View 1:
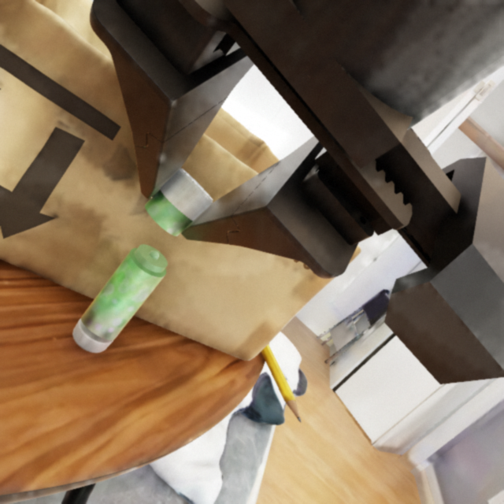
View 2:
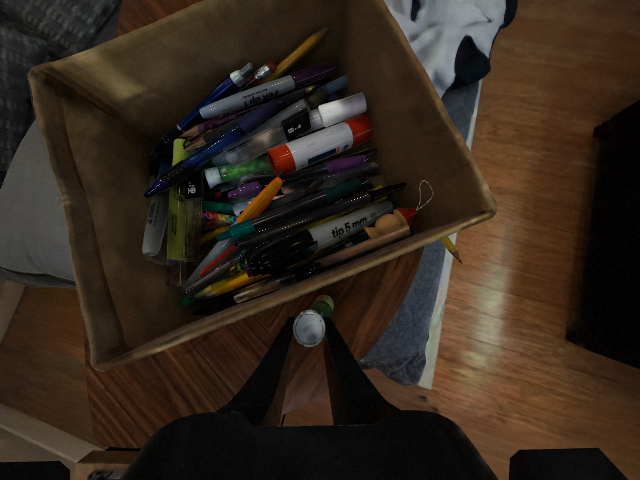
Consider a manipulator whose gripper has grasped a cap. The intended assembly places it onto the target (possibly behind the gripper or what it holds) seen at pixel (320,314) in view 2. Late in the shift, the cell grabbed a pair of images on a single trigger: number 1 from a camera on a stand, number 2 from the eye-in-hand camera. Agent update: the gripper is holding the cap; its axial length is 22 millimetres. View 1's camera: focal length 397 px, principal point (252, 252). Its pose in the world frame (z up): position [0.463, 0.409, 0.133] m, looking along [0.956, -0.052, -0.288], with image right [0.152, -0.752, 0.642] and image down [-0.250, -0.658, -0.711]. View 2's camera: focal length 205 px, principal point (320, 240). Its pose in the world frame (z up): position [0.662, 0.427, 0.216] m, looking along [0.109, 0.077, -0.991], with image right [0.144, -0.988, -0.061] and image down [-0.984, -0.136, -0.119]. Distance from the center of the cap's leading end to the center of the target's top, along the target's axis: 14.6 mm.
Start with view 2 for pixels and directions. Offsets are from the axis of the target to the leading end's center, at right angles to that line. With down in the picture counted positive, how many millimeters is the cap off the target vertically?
2.9 mm
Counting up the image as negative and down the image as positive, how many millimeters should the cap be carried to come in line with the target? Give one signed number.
-2.9 mm
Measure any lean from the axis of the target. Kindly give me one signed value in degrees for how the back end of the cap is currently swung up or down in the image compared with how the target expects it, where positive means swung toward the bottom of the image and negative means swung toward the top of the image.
-7°
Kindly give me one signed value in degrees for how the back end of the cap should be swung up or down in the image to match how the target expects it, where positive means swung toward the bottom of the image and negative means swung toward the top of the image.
+7°
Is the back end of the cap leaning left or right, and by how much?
Right, 7°
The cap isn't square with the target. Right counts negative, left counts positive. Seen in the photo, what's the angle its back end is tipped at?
-7°
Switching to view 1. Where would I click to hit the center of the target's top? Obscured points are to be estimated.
(156, 252)
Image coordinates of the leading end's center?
(161, 220)
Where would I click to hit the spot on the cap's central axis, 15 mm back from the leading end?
(187, 195)
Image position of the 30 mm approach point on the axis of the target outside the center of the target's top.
(197, 201)
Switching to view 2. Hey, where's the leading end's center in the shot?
(309, 324)
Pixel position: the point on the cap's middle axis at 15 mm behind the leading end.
(309, 327)
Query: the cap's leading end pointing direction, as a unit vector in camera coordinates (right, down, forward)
[-0.06, 0.25, 0.97]
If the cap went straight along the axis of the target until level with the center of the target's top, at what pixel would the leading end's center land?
(311, 318)
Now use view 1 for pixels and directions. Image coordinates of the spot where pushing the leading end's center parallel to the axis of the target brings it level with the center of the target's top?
(142, 245)
